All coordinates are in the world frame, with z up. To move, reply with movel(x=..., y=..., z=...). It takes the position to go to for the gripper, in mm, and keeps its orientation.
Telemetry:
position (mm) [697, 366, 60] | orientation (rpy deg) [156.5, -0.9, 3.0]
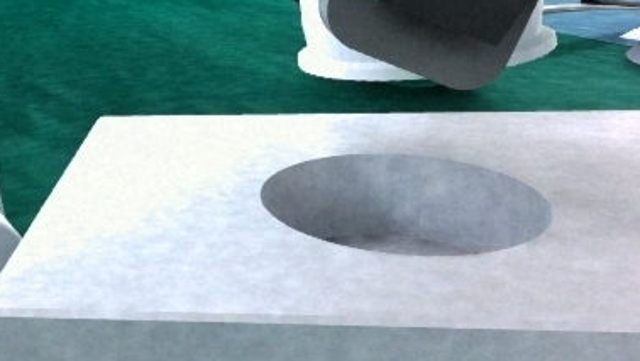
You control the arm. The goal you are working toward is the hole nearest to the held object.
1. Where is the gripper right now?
[697, 366, 60]
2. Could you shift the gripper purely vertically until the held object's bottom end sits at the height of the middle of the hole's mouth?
movel(x=697, y=366, z=44)
